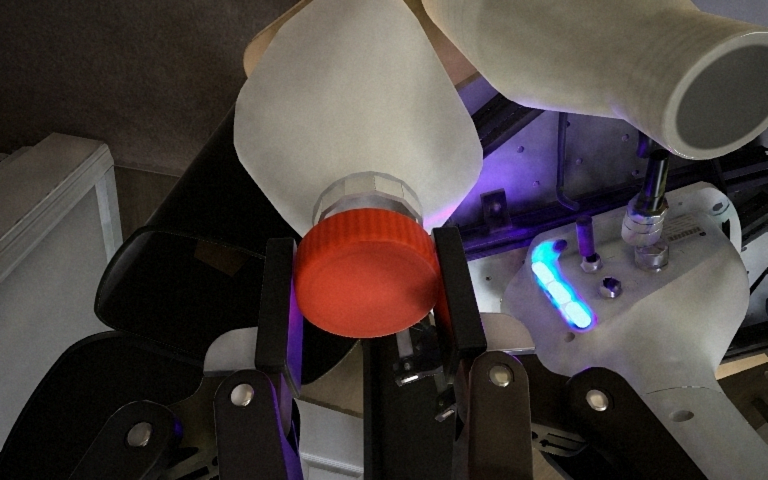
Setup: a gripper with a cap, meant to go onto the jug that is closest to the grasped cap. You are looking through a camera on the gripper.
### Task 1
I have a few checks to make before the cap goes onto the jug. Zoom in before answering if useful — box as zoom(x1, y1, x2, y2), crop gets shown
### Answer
zoom(200, 110, 420, 330)
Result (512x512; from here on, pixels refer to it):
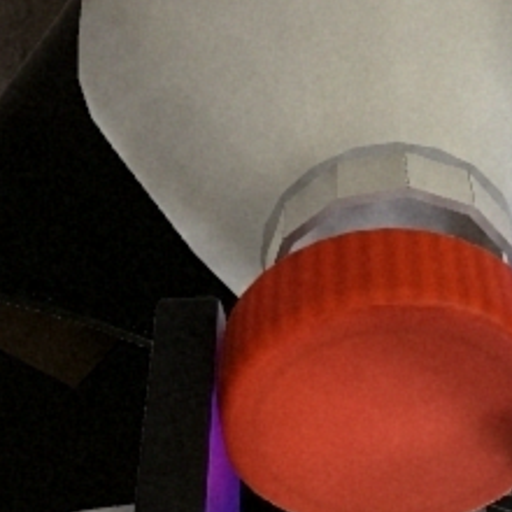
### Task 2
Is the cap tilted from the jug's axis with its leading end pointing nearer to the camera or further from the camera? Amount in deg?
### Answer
Nearer, 5.3°
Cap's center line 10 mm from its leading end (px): (390, 411)
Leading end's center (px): (386, 351)
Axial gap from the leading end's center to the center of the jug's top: 10.3 mm
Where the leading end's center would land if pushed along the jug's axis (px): (383, 302)
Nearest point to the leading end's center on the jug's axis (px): (399, 350)
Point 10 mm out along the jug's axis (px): (399, 349)
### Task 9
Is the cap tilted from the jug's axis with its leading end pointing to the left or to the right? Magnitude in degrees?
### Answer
Left, 0.6°
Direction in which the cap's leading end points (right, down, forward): [-0.08, -0.66, 0.75]
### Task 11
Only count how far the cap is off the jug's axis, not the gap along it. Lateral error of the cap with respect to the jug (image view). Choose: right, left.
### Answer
Left
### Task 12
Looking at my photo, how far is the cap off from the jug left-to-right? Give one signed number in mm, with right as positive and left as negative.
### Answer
-1.6 mm
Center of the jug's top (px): (396, 301)
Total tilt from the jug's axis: 5.3°
